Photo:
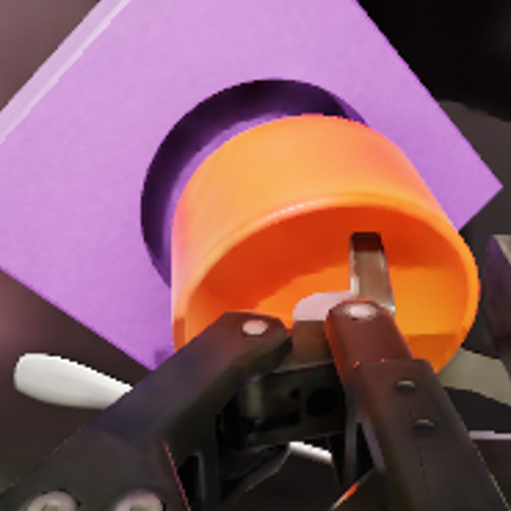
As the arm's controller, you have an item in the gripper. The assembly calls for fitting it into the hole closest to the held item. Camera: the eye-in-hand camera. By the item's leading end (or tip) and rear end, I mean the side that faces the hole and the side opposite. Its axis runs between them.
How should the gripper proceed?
Swing the item's rear end 7° right and 14° up in the image, pivoting on its leading end. Move the item 4.5 mm left and 1.5 mm up in the image. Then slide it straight in.
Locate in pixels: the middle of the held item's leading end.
(298, 225)
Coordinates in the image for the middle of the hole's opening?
(270, 209)
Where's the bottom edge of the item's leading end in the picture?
(294, 315)
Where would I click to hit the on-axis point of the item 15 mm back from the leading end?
(311, 266)
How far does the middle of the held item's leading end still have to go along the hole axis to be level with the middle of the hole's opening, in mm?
7.6 mm
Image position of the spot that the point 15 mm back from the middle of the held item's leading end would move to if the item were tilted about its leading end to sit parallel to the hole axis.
(320, 250)
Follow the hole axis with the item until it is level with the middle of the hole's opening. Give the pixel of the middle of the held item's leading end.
(289, 213)
